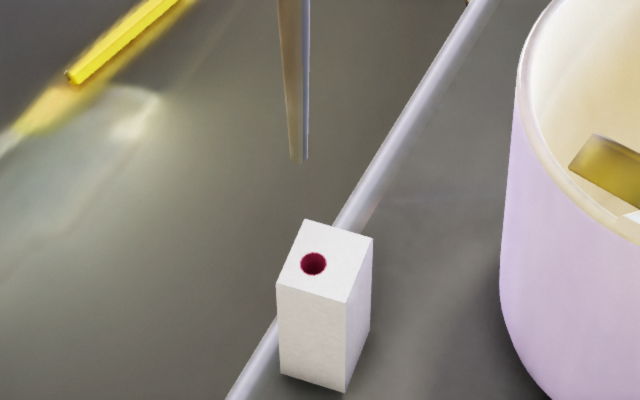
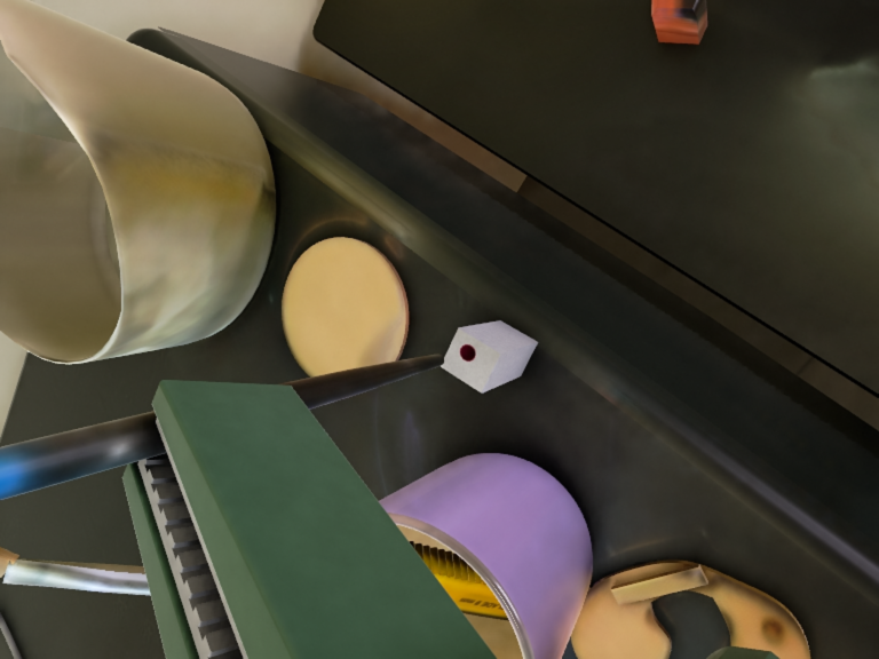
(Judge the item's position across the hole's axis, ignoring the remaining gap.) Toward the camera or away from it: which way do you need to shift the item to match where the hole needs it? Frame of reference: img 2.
Away
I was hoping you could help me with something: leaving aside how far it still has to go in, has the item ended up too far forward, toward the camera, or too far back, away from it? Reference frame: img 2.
forward
